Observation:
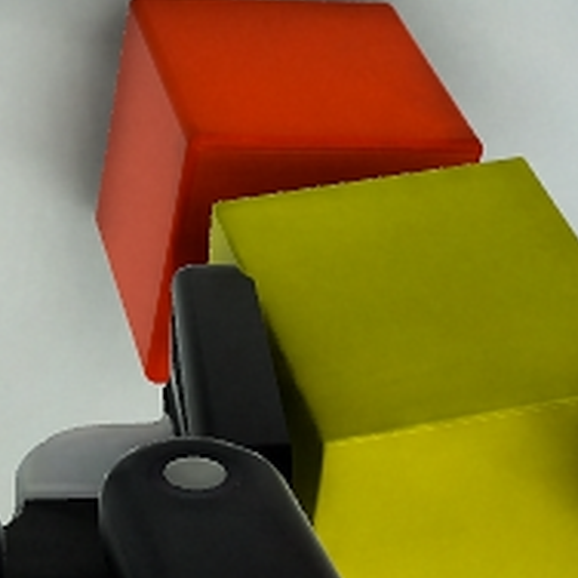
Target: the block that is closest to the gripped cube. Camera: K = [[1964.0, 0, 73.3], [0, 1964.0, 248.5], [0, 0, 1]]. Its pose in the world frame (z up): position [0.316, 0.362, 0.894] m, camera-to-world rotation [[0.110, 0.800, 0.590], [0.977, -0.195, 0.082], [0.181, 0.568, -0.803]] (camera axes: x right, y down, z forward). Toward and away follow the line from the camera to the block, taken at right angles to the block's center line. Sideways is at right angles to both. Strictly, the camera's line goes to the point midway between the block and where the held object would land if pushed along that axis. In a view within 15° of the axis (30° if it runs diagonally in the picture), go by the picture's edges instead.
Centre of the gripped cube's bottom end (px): (353,303)
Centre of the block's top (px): (313,270)
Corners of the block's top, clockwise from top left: (191,141), (491,144), (422,386), (145,391)
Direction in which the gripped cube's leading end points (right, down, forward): [-0.23, -0.63, 0.74]
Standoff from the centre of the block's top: 10.6 mm
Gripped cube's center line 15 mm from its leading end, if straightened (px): (404,405)
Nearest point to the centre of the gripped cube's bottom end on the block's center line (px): (345,336)
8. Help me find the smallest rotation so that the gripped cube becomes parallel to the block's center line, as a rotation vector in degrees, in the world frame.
[3, -6, 0]
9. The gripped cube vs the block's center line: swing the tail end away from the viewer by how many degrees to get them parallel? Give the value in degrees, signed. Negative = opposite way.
-6
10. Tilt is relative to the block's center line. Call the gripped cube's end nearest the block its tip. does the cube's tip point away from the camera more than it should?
no
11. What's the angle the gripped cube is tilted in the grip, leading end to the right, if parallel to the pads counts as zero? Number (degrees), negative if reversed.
-14
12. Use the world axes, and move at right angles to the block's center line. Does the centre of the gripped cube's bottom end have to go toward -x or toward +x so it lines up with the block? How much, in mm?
3.7 mm +x
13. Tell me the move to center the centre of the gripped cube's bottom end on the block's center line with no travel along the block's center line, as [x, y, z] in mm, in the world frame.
[3.7, -0.9, 0.0]
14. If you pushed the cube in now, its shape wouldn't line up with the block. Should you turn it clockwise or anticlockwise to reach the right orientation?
Turn it clockwise.
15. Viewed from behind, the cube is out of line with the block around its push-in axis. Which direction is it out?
Counterclockwise
